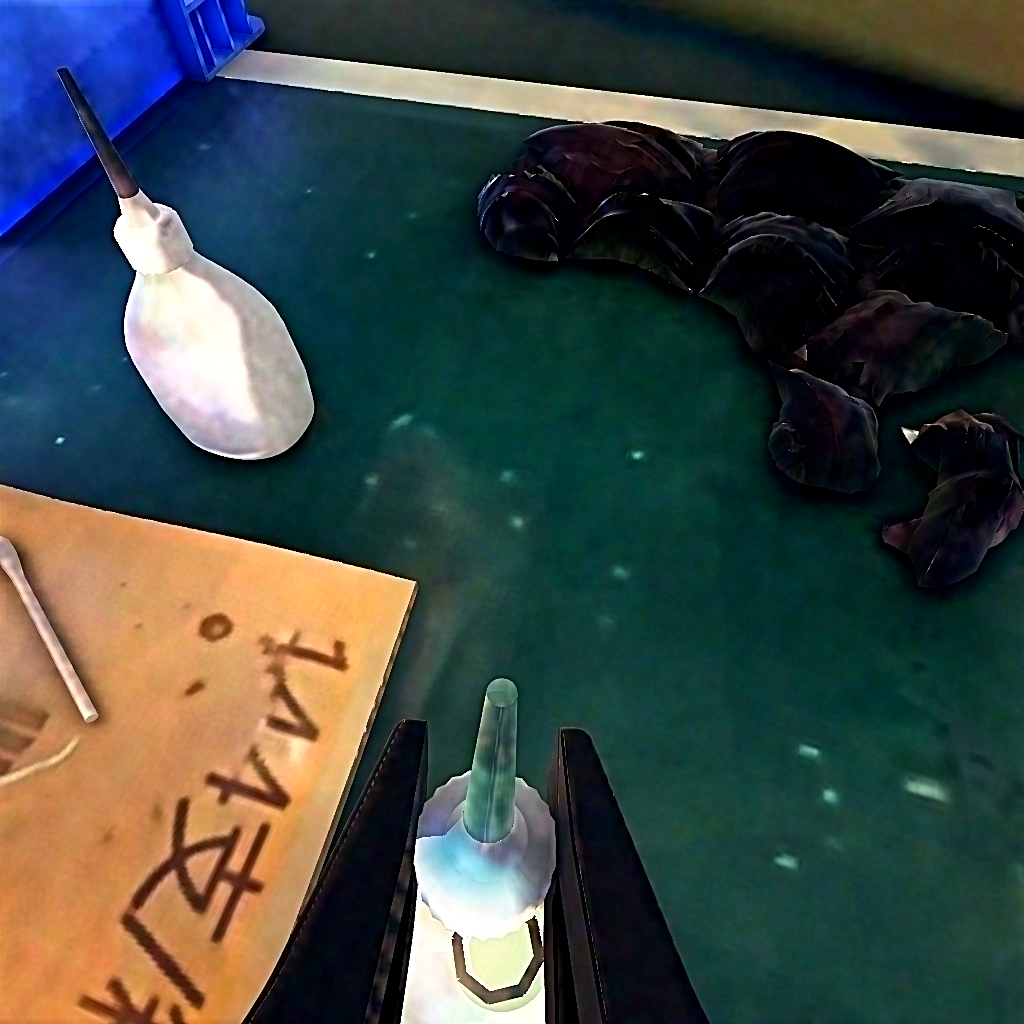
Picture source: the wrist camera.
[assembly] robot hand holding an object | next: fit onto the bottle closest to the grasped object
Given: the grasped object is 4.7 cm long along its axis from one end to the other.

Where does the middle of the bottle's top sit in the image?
(497, 948)
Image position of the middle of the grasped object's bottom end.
(483, 863)
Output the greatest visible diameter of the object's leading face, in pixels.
147 px
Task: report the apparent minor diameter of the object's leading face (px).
136 px
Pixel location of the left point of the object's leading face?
(415, 862)
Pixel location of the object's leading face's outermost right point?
(551, 865)
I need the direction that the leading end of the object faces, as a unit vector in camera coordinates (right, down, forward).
[-0.06, 0.63, 0.77]
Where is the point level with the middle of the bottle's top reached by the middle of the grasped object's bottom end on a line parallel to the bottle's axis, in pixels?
(492, 878)
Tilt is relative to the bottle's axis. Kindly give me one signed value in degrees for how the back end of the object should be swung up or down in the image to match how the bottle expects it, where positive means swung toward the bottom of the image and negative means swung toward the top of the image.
+7°
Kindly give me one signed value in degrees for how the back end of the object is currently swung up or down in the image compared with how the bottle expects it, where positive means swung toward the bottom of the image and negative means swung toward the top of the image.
-7°
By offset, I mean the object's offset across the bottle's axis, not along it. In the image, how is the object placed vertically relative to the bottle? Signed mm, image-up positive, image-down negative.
+8.2 mm
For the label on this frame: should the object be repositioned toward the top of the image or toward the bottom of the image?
Bottom
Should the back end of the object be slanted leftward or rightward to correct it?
It should be slanted leftward.
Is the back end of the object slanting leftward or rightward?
It slants rightward.
